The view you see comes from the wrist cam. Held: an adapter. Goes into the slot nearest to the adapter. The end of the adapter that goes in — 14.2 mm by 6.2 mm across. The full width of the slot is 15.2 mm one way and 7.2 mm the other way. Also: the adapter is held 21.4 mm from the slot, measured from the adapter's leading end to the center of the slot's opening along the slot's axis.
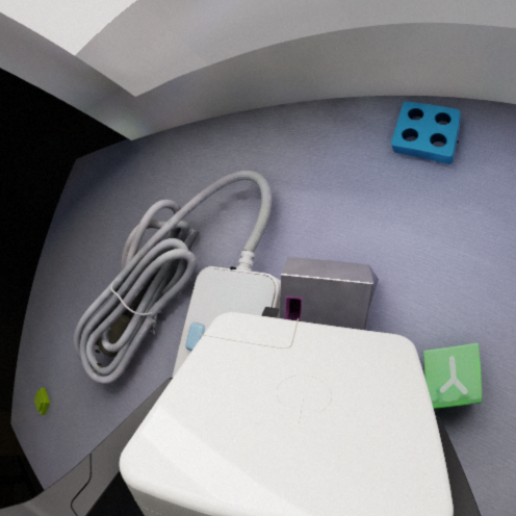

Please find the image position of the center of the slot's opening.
(293,312)
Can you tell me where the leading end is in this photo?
(271,321)
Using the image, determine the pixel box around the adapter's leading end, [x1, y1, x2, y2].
[263, 305, 279, 336]
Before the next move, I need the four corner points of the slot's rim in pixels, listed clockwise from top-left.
(286,297), (301,299), (299,325), (285,324)
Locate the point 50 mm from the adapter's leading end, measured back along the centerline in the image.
(238,403)
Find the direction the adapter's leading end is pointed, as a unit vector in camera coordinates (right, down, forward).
[0.26, -0.43, 0.87]
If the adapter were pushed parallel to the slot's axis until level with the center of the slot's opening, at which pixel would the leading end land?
(280,298)
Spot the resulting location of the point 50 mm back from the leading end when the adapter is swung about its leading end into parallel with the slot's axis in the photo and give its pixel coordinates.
(238,405)
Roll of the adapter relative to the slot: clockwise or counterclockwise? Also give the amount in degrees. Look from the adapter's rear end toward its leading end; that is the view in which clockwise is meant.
Clockwise, 2 degrees
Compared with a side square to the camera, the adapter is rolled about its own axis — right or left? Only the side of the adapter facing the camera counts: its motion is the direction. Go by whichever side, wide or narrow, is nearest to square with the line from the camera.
Left
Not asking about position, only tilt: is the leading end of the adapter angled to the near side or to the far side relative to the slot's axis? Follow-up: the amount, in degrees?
Far side, 1 degree
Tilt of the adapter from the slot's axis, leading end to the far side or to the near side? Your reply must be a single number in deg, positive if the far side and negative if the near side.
1
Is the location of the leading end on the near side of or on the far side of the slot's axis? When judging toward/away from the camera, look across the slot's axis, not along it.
Near side
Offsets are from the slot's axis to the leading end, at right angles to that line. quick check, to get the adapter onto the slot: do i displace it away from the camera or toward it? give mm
away from the camera, 4.9 mm
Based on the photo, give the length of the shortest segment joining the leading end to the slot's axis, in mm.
9.5 mm
